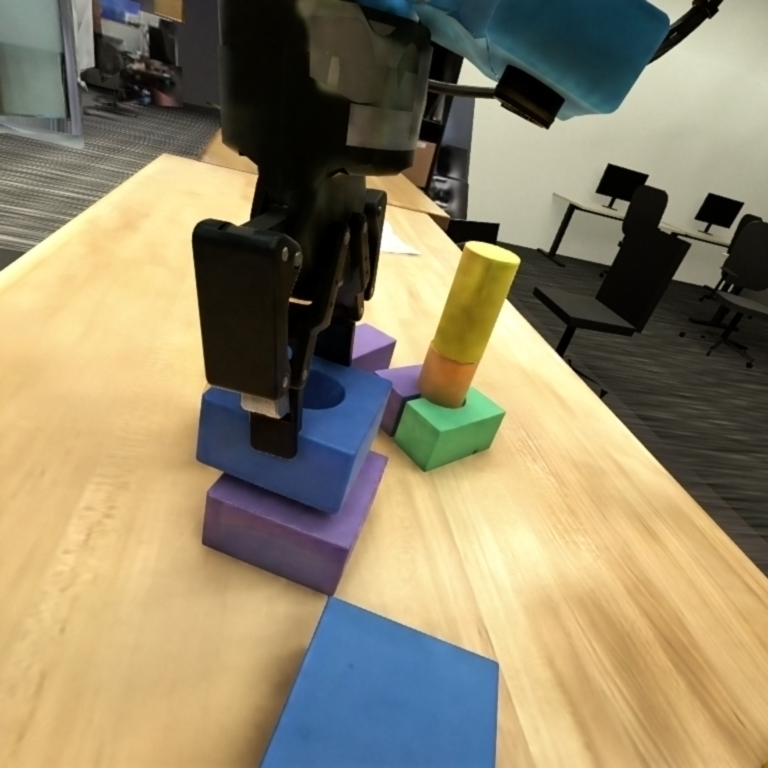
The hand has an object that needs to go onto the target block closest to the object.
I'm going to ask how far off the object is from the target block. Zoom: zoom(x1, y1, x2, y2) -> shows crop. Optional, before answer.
zoom(130, 270, 450, 590)
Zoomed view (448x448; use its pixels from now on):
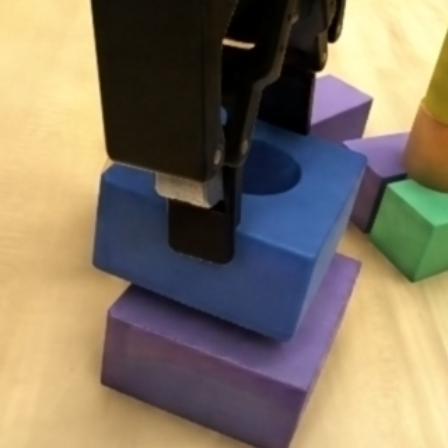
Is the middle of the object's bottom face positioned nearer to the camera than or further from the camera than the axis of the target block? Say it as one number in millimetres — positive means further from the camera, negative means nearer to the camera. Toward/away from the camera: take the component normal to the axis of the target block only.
+8.8
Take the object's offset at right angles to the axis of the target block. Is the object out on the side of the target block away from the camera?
Yes
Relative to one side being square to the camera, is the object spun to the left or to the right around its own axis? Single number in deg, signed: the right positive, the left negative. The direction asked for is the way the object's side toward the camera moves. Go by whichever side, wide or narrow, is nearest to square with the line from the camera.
-16
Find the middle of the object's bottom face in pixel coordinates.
(231, 245)
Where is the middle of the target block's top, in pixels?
(248, 282)
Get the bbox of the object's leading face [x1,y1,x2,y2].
[85, 167, 347, 347]
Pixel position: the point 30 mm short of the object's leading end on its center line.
(244, 182)
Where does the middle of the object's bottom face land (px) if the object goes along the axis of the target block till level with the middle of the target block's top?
(227, 263)
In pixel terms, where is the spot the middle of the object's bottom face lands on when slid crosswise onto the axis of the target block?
(253, 264)
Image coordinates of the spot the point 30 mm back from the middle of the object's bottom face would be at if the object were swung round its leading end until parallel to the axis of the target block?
(244, 182)
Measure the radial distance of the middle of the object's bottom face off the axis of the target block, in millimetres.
13.1 mm
